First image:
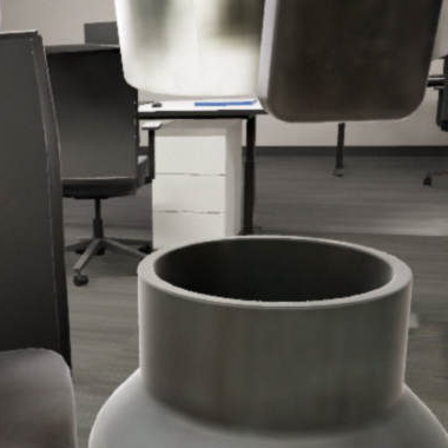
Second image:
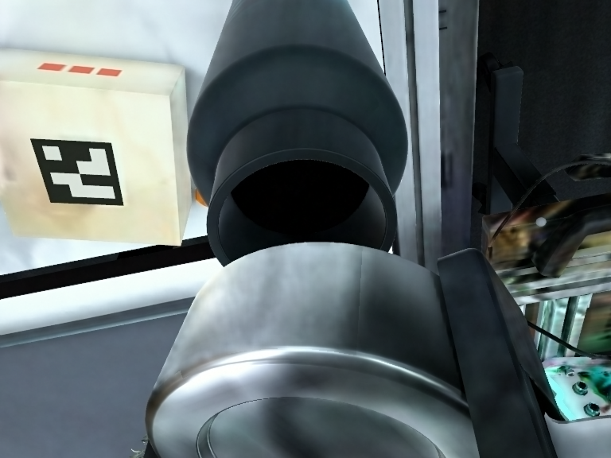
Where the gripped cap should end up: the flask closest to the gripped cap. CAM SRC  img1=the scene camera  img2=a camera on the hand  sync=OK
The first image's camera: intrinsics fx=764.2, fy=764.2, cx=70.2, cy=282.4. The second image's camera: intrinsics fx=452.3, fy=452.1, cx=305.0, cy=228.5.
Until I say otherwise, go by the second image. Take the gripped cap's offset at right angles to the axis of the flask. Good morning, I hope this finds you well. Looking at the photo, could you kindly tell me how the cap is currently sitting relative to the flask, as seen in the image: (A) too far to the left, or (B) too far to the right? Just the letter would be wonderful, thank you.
B
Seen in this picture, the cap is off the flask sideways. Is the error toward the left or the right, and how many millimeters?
Toward the right, 4.2 mm
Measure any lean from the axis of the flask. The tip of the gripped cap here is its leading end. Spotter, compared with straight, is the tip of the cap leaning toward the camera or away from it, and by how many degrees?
Away from the camera, 2.1°
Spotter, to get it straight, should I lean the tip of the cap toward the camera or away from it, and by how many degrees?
Toward the camera, 2.1°
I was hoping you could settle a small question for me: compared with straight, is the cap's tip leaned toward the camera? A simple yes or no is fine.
No
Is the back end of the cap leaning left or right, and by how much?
Left, 10.3°
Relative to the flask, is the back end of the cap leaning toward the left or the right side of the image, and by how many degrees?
Toward the left side, 10.3 degrees
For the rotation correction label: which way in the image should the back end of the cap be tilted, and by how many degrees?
Right, 10.3°
